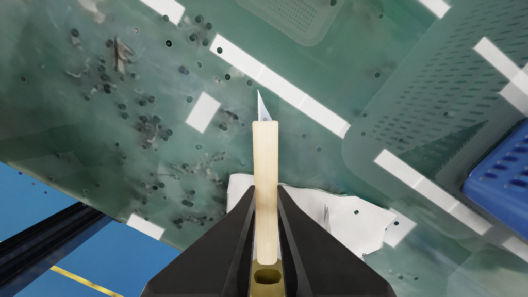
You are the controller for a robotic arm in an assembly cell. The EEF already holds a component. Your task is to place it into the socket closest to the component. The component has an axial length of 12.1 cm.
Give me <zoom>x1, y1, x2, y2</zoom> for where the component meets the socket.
<zoom>220, 197, 320, 297</zoom>
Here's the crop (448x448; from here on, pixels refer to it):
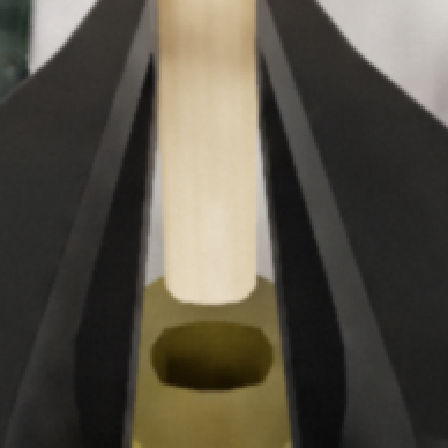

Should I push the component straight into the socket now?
Yes. It's lined up and straight, so push it straight in.
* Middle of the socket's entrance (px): (212, 354)
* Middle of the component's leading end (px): (210, 290)
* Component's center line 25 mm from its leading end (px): (208, 161)
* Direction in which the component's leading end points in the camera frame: [0.02, 0.97, 0.25]
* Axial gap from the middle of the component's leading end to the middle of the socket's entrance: 11.8 mm
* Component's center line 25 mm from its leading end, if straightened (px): (208, 162)
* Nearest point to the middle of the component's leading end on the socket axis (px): (210, 298)
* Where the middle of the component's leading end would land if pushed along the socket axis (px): (211, 345)
